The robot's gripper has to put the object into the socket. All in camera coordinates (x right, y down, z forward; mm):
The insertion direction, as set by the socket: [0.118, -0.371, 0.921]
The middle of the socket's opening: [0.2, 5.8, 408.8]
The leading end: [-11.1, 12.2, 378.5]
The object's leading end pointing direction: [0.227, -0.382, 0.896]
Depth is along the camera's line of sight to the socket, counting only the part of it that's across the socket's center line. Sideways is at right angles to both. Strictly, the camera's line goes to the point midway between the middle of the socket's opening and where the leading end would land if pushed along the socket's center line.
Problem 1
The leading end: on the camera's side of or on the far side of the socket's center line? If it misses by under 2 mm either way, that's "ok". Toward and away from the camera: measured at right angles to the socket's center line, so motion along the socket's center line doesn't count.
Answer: camera's side
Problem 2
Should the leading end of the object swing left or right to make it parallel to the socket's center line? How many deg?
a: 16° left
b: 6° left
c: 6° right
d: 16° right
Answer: b
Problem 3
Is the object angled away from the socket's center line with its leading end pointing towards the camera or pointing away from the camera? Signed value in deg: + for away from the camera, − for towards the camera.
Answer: -3
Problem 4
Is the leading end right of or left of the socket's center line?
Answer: left
